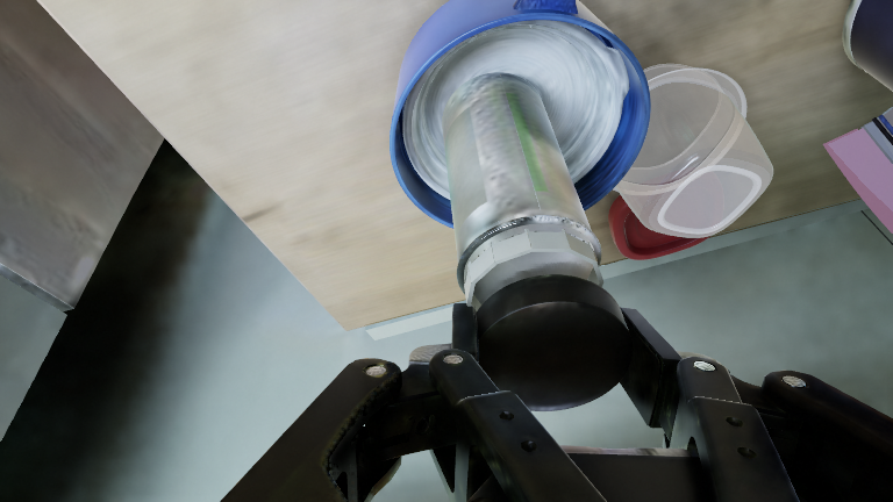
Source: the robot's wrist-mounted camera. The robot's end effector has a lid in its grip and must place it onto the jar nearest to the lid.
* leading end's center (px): (545, 334)
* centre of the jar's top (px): (534, 293)
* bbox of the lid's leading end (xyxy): [469, 274, 623, 384]
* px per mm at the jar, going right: 3.1
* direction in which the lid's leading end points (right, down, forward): [0.01, -0.58, 0.82]
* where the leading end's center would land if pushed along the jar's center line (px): (540, 313)
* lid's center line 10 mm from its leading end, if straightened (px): (552, 361)

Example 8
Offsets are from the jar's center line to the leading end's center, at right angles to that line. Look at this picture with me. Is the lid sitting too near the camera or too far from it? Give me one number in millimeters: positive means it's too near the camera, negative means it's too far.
-12.3 mm

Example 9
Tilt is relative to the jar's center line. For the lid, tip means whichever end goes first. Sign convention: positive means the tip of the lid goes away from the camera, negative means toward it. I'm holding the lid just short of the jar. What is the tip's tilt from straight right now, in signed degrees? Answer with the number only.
14

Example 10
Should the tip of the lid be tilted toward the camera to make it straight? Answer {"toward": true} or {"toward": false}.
{"toward": true}
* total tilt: 14°
